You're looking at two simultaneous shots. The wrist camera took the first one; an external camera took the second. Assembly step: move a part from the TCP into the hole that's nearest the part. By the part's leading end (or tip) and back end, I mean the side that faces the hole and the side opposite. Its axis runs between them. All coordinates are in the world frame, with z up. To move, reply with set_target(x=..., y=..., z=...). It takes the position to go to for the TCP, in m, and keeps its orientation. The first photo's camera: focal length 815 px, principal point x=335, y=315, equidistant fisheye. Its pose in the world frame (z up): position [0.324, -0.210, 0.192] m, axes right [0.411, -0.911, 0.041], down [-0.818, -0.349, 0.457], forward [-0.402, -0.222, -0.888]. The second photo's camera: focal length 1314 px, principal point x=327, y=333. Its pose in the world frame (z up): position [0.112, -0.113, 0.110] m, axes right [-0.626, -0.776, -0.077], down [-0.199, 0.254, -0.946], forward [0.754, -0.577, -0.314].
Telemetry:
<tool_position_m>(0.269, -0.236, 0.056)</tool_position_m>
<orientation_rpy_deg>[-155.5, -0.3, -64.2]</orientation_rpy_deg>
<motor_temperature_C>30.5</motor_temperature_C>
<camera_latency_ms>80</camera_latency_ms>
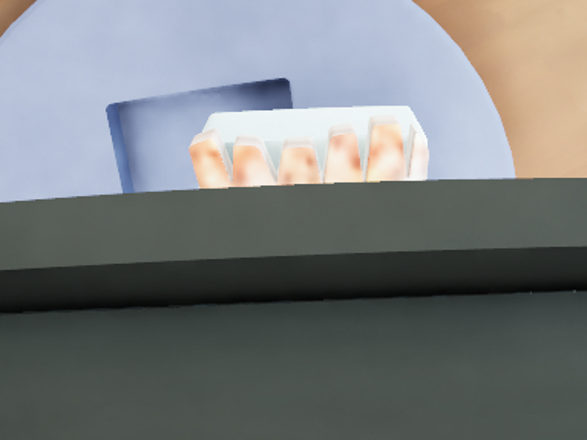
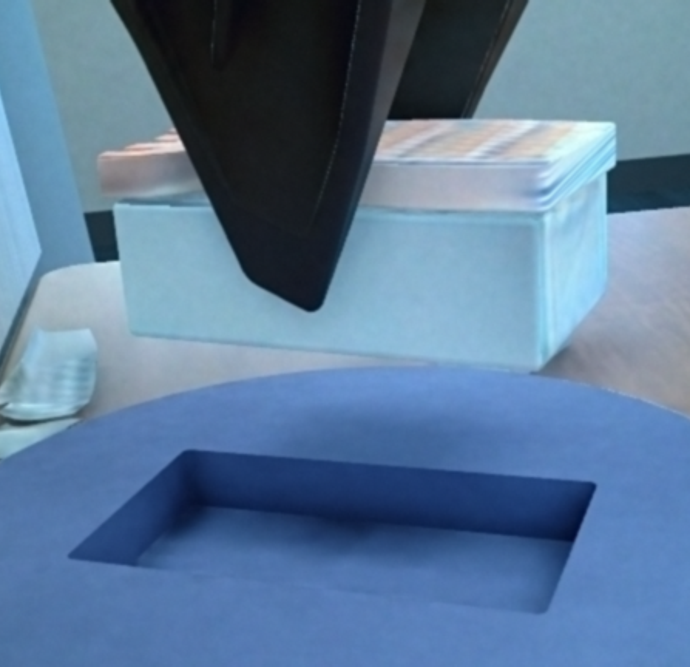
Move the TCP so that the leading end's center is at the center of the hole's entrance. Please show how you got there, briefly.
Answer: Now at (0.269, -0.236, 0.056)
Move by (-0.011, 0.018, -0.025)
x: 0.269 - 0.011 = 0.258
y: -0.236 + 0.018 = -0.218
z: 0.056 - 0.025 = 0.031
=> set_target(x=0.258, y=-0.218, z=0.031)
